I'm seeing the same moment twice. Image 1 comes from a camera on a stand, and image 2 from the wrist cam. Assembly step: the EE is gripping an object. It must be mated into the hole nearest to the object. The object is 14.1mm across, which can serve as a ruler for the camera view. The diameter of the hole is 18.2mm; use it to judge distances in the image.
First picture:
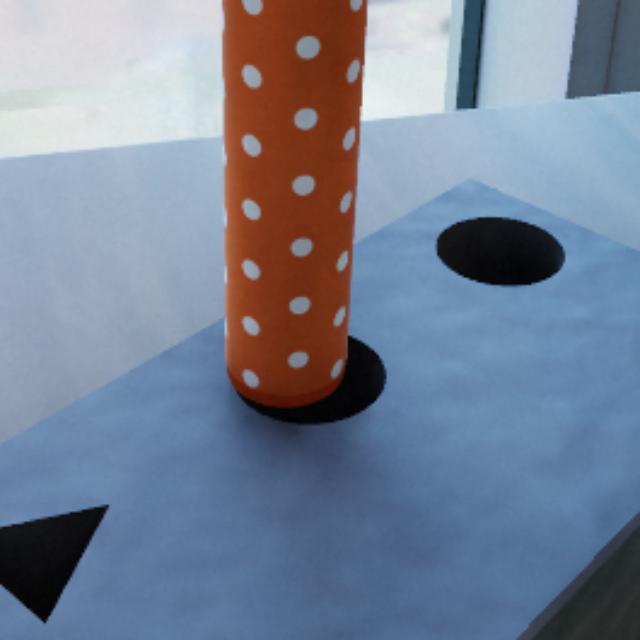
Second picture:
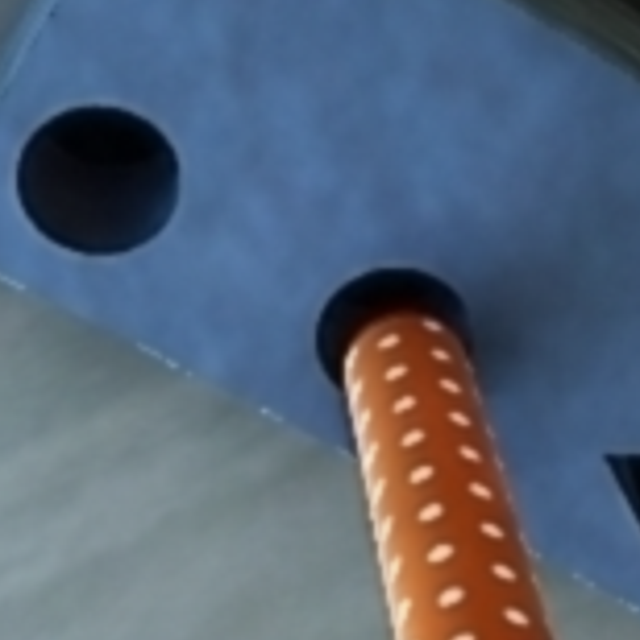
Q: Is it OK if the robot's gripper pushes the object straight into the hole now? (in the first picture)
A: No. Tilt the object's tail end 3.0 degrees further from the camera, pivoting on its leading end. Move the object 3 mm to the right. Then slide it straight in.
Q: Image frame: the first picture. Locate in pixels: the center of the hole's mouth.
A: [309, 374]
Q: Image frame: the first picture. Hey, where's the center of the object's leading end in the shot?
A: [285, 370]
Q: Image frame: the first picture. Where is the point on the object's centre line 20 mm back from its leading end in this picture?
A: [289, 231]
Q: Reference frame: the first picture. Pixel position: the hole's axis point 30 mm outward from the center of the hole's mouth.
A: [313, 151]
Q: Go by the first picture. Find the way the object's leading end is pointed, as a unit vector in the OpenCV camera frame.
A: [-0.07, 0.83, 0.55]
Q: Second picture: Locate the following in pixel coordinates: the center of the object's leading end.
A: [404, 363]
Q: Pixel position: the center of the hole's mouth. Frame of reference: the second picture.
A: [394, 339]
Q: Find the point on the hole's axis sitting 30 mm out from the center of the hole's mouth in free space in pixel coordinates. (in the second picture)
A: [412, 471]
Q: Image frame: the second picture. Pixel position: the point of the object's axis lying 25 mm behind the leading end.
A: [430, 467]
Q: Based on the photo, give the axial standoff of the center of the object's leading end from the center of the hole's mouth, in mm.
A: 1
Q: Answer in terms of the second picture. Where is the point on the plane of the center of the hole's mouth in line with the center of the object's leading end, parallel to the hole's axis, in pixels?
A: [403, 359]
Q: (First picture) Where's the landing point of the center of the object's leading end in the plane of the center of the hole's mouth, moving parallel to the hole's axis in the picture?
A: [285, 376]
